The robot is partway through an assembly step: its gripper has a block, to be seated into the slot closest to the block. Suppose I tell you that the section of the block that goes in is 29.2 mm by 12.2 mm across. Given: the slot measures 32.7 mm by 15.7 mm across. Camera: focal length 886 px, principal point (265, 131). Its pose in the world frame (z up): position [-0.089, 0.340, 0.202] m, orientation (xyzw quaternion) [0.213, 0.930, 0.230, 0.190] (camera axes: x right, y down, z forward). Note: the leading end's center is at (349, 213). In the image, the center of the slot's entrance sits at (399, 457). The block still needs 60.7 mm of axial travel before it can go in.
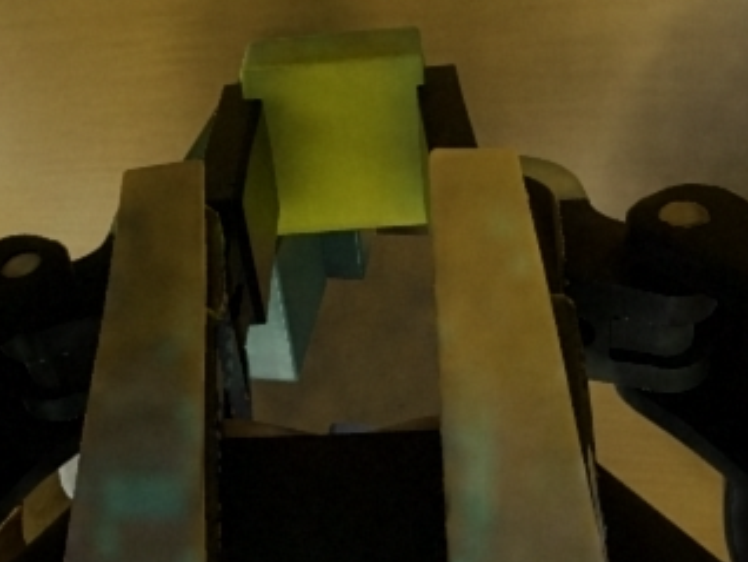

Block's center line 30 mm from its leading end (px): (331, 61)
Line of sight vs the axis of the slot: 40 deg
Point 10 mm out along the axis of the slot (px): (395, 424)
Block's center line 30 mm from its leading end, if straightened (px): (328, 62)
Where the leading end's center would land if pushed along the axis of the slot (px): (382, 448)
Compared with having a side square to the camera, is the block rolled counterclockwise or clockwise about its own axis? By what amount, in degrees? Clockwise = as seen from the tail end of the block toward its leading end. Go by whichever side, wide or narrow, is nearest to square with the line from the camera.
Clockwise, 4 deg
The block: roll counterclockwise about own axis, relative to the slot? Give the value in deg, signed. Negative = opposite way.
11
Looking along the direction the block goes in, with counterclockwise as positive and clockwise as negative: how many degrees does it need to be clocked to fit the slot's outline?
-11°
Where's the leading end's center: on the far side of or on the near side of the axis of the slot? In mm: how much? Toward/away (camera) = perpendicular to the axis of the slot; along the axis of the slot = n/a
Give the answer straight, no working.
Far side, 2.9 mm
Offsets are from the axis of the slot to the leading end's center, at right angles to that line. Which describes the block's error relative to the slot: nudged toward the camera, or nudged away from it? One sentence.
It's nudged away from the camera.
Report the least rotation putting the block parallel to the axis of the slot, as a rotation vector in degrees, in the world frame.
[-1, 0, 1]
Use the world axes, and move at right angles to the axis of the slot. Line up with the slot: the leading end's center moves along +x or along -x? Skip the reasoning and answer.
-x
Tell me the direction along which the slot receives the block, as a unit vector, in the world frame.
[0.35, 0.94, 0.00]
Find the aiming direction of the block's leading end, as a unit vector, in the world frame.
[0.37, 0.93, 0.01]
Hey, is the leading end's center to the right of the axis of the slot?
No
